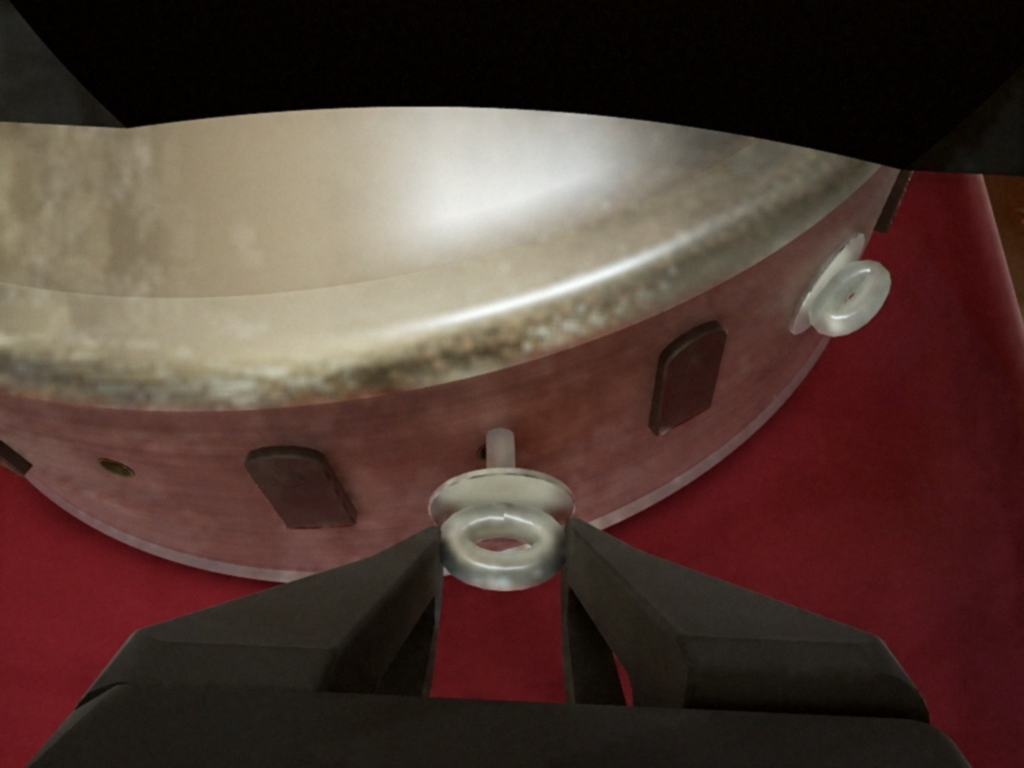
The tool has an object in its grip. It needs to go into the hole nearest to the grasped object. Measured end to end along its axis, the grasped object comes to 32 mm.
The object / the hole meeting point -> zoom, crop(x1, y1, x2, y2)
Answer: crop(420, 370, 640, 590)
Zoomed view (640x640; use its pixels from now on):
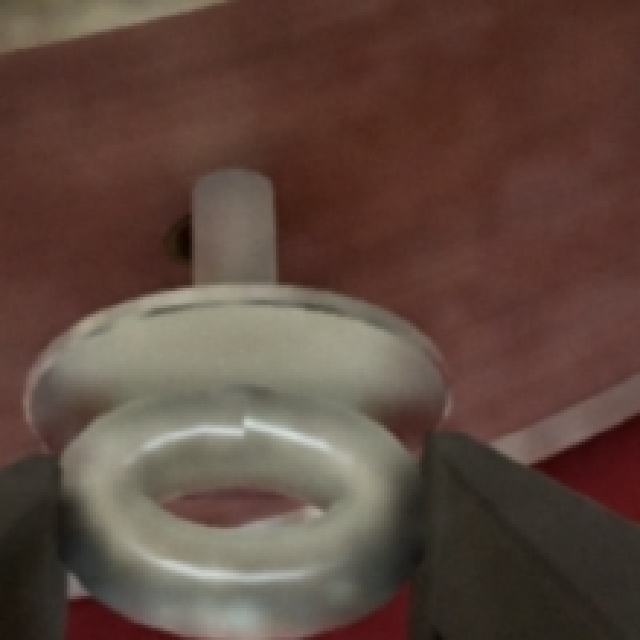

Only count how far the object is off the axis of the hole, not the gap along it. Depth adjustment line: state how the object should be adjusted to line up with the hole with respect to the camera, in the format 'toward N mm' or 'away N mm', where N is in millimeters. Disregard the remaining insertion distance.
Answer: away 7.8 mm

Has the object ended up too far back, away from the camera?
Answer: No

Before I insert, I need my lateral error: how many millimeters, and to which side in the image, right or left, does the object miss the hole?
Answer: 1.9 mm, right

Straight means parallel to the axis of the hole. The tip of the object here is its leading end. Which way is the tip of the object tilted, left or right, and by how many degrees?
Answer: Right, 12 degrees

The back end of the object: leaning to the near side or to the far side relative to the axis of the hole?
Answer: Near side

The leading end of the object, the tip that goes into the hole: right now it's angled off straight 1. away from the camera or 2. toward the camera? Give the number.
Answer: 1
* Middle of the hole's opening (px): (217,237)
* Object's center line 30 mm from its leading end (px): (243,611)
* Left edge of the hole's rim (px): (175,249)
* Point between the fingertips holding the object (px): (241,533)
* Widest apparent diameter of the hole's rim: 87 px
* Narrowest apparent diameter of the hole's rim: 43 px
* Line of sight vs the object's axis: 57°
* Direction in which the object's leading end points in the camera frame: [-0.03, -0.80, 0.60]
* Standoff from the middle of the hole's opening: 1.3 mm
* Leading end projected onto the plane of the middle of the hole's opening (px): (228,175)
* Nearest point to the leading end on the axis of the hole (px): (222,253)
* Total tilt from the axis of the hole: 13°
